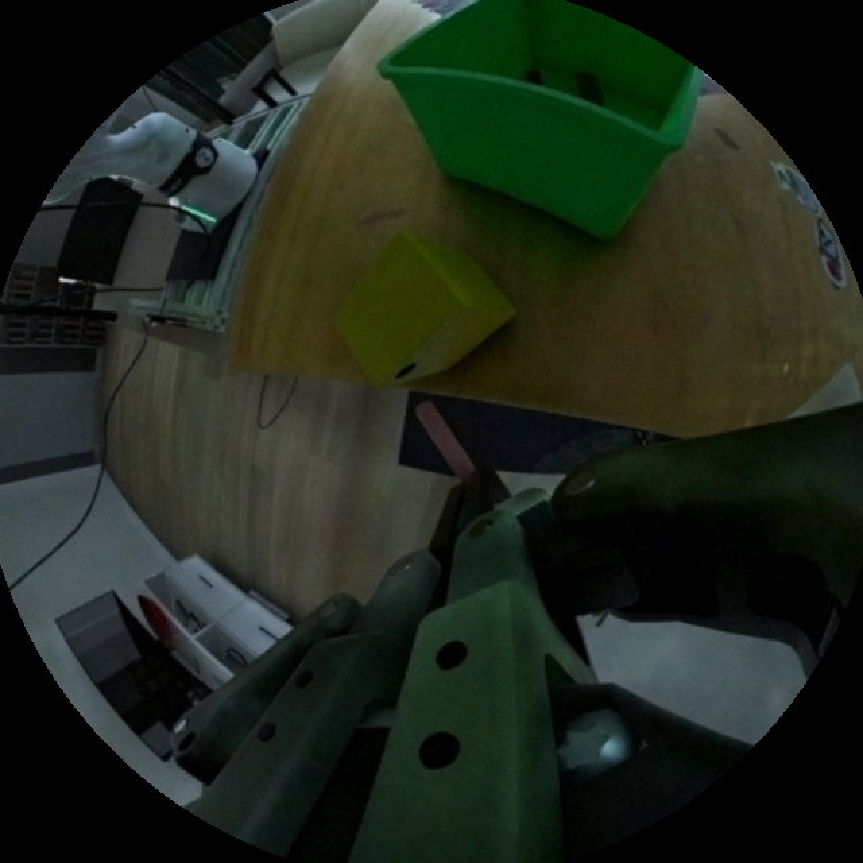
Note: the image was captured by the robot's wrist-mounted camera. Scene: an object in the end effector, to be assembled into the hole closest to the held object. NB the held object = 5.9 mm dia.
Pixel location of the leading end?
x=421, y=404
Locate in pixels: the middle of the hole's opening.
x=406, y=370
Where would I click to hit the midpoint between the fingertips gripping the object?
x=487, y=500
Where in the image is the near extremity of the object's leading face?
x=420, y=403
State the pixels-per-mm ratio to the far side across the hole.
0.8
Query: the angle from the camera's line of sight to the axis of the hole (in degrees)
75
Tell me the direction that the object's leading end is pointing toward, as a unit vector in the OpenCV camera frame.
[-0.55, -0.83, 0.07]
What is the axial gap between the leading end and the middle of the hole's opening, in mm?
11.6
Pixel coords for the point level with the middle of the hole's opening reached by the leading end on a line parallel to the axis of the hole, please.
x=401, y=374
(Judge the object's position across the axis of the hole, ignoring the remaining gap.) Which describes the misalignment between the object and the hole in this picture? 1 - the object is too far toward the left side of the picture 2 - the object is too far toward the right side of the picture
1
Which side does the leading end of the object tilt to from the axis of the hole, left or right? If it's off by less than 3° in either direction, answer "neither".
neither
